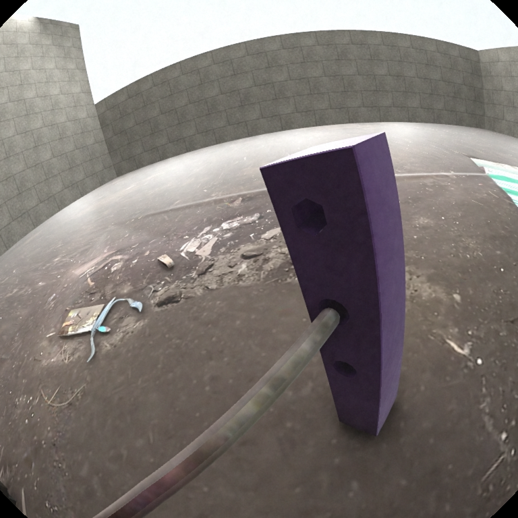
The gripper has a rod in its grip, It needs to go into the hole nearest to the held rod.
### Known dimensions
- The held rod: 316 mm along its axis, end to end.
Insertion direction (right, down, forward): [0.64, -0.52, 0.57]
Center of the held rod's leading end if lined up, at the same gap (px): (332, 313)
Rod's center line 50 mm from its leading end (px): (232, 428)
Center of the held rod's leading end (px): (332, 313)
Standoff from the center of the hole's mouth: 0.6 mm
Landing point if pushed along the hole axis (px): (333, 312)
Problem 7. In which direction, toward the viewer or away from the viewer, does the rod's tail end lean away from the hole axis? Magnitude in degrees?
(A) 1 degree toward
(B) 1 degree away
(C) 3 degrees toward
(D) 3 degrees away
C
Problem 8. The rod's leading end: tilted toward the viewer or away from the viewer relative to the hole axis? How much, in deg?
Away, 3 degrees
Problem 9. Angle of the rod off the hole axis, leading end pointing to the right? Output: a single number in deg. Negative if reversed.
1
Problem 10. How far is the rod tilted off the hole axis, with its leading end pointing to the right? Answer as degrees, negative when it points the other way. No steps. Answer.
1
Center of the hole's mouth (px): (333, 312)
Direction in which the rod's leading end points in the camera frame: [0.65, -0.48, 0.59]
